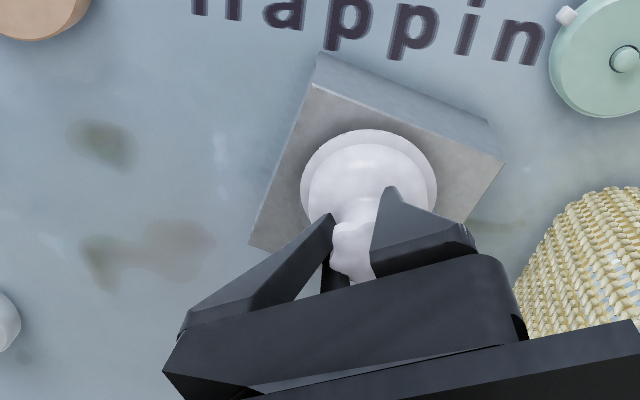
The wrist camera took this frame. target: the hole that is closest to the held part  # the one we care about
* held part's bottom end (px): (367, 190)
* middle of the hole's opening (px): (367, 210)
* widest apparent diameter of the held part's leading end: 133 px
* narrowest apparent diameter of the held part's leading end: 115 px
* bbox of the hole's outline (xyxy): [299, 149, 437, 263]
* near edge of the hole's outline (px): (367, 148)
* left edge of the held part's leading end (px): (301, 190)
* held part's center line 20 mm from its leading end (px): (367, 218)
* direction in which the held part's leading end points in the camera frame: [0.08, -0.52, 0.85]
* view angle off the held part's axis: 30 deg
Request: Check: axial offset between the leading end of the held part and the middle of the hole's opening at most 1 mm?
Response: no
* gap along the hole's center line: 5 mm
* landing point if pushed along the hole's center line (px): (367, 183)
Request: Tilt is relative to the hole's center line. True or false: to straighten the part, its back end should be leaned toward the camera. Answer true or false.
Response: false
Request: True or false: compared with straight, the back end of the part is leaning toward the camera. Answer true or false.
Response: true
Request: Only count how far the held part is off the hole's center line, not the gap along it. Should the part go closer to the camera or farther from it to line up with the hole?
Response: Farther
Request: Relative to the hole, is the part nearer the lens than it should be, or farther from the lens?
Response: Nearer
